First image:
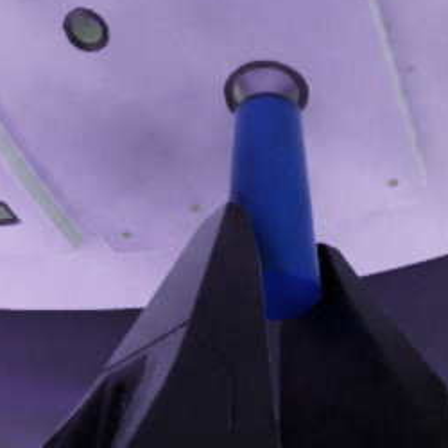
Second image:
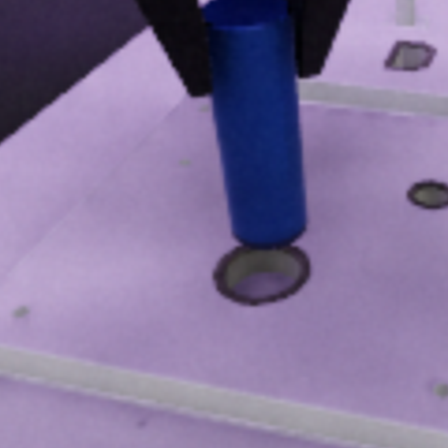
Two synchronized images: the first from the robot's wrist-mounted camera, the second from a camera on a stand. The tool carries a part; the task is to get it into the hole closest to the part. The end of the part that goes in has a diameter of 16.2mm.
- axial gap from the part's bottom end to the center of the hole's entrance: 15 mm
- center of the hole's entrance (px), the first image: (266, 94)
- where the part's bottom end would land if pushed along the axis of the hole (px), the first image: (269, 80)
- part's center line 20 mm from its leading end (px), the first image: (268, 178)
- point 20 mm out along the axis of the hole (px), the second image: (253, 198)
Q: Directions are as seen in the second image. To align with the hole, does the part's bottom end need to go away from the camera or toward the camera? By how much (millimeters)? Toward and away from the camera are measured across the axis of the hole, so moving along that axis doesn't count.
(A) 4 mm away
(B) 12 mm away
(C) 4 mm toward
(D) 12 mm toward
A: A
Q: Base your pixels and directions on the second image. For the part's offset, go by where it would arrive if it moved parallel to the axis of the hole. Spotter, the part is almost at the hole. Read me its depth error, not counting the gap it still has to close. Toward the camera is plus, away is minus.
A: +4 mm
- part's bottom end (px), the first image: (267, 118)
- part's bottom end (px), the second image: (269, 226)
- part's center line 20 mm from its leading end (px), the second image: (260, 148)
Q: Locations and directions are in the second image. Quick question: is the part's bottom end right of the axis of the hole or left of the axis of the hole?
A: right
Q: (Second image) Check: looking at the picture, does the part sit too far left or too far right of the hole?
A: Too far right
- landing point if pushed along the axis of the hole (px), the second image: (275, 280)
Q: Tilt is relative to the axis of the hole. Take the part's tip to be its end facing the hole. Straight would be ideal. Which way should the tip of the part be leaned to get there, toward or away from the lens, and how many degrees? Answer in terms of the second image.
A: Toward the lens, 3°
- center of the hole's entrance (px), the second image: (262, 270)
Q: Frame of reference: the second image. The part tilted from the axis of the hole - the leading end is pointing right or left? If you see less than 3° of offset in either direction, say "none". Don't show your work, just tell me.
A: none
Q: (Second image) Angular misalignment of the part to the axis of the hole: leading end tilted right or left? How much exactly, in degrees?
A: 1° right
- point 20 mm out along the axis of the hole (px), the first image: (263, 146)
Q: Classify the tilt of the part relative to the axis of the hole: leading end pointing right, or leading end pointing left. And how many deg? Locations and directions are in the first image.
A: 2° left
